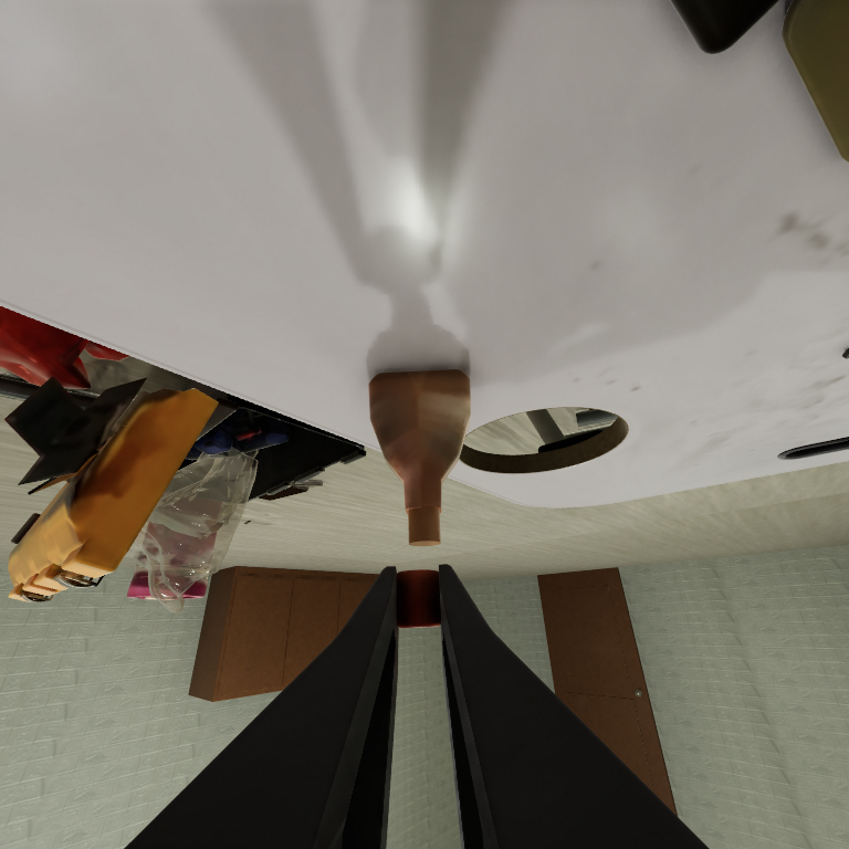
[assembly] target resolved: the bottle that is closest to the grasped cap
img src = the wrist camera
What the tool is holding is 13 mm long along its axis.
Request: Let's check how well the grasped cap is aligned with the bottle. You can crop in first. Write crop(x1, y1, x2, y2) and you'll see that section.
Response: crop(330, 530, 480, 680)
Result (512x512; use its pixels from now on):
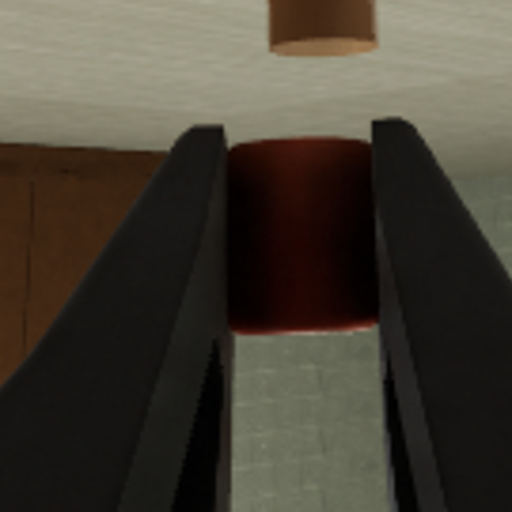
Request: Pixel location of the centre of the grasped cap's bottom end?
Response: (299, 144)
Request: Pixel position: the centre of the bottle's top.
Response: (323, 48)
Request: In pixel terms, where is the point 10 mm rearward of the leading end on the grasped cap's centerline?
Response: (302, 282)
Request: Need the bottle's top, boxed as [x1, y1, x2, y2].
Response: [268, 38, 378, 57]
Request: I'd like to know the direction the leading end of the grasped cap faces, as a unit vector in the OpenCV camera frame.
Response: [-0.04, -0.89, 0.45]
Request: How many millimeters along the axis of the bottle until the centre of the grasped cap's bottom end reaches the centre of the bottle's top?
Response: 7.6 mm
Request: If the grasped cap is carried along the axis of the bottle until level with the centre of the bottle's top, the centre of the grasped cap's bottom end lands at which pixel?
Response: (296, 46)
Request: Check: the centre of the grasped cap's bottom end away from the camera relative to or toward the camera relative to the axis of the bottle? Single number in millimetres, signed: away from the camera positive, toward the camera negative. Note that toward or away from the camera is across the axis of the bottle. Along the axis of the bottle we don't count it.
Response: -1.7
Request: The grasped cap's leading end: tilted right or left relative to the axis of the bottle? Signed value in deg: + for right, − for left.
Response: -0.2
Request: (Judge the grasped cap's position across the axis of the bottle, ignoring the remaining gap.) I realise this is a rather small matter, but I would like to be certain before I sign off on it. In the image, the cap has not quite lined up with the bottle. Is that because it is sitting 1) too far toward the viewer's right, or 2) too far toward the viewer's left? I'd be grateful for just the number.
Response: 2
